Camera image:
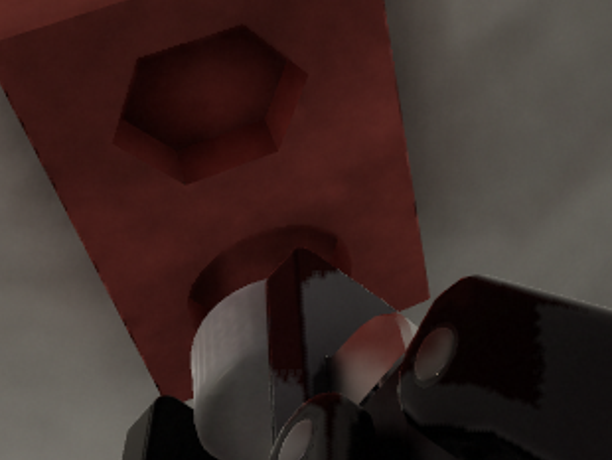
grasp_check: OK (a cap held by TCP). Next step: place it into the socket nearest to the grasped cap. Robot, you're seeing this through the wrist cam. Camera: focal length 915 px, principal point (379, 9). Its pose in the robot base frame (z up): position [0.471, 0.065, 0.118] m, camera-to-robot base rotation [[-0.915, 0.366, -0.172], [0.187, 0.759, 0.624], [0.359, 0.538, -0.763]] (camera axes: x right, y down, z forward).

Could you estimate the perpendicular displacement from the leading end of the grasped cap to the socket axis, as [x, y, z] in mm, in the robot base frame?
[-1.5, 5.2, 0.0]

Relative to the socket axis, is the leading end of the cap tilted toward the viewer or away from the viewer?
away

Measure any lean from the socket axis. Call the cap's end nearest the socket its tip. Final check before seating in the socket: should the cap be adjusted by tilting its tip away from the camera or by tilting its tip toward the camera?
It should be adjusted by tilting its tip 15° toward the camera.

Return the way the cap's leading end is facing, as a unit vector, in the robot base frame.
[-0.10, 0.26, -0.96]

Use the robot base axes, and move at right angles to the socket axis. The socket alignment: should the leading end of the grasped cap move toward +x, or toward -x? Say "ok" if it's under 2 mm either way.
ok

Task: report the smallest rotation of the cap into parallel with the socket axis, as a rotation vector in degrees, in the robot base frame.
[-15, -6, 0]

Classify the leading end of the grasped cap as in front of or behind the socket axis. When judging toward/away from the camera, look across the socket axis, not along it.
in front

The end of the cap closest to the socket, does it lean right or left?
It leans right.

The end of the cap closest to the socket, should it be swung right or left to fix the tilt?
It should be swung left.
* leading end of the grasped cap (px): (281, 350)
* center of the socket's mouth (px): (272, 288)
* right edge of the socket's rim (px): (351, 256)
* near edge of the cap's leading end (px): (260, 280)
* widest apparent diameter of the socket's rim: 174 px
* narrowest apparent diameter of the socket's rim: 107 px
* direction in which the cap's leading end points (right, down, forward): [-0.20, -0.36, 0.91]
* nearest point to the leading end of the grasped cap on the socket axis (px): (298, 364)
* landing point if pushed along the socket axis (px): (255, 274)
